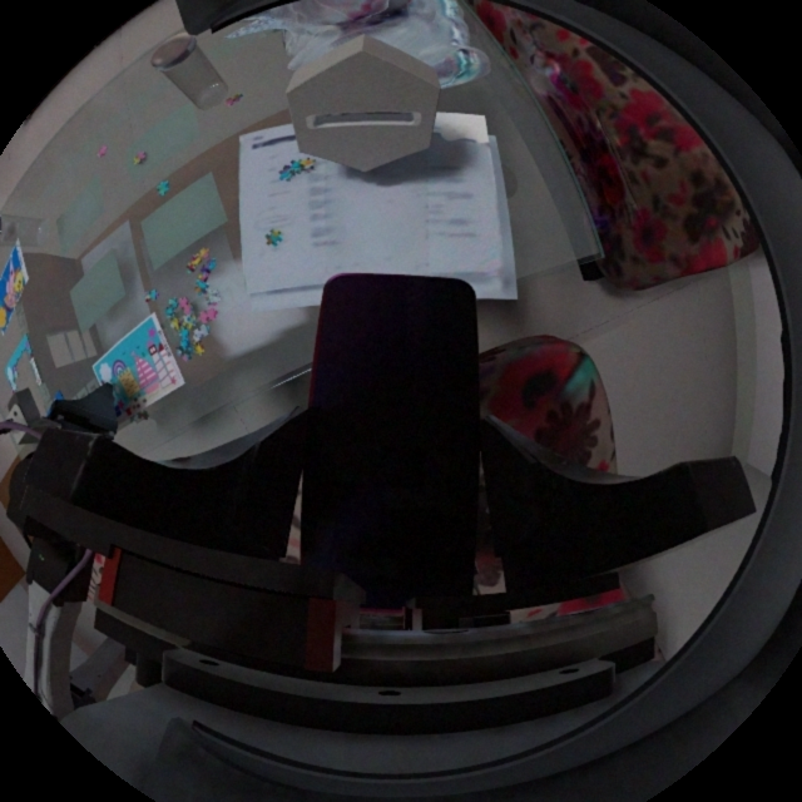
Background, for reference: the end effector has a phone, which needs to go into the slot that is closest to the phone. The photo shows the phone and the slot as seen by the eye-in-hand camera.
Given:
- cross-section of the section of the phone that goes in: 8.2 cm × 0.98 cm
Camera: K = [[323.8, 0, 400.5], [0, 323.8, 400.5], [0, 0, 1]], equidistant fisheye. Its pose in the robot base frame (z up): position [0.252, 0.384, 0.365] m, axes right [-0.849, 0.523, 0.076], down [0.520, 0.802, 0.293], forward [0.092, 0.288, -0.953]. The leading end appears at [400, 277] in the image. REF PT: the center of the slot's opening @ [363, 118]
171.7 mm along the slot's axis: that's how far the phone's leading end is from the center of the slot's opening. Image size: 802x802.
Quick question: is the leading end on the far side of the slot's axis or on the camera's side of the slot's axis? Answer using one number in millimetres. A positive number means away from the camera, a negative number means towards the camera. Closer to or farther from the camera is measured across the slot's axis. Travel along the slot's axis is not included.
-10.0

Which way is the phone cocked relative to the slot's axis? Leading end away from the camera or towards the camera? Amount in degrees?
Away, 5°

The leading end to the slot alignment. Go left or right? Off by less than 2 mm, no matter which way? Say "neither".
Left

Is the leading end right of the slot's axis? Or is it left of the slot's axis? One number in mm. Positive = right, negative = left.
23.5

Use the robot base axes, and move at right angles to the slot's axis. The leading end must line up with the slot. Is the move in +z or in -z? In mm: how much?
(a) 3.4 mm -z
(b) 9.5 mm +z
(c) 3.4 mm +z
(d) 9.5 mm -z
d

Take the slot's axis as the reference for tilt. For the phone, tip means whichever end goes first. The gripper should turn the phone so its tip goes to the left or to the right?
So the tip goes to the left.

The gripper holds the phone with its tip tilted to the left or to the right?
The tip is tilted to the right.

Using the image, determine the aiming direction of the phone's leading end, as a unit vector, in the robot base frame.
[-0.53, -0.70, -0.48]

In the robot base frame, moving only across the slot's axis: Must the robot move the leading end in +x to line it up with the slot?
Yes

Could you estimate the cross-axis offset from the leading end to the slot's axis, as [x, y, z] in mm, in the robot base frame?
[22.2, -8.4, -9.5]
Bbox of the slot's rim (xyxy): [311, 112, 415, 128]
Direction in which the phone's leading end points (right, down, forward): [0.04, -0.98, 0.21]
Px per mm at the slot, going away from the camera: 0.9
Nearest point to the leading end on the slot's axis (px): [358, 286]
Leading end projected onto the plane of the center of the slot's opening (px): [391, 108]
